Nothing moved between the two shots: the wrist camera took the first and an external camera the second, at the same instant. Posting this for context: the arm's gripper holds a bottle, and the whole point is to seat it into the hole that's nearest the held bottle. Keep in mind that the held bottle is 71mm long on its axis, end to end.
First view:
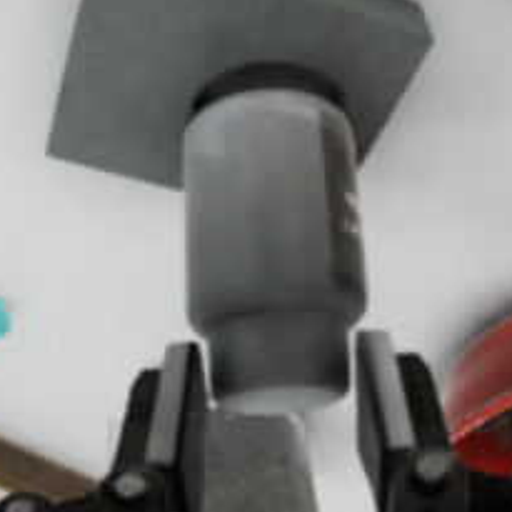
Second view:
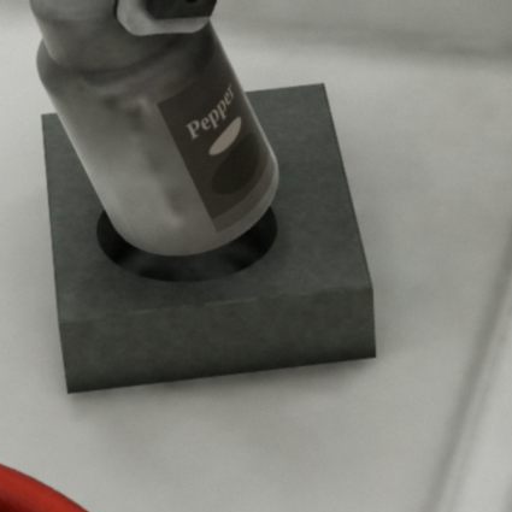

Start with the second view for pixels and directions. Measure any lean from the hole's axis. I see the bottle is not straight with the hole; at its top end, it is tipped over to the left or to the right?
It is tipped to the left.
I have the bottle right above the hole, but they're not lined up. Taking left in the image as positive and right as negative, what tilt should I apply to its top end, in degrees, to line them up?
-14°
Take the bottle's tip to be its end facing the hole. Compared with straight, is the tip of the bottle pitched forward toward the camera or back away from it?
The tip is pitched back away from the camera.
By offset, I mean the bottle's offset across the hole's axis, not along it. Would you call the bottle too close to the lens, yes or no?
No
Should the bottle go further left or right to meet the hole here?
left
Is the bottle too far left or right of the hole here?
right
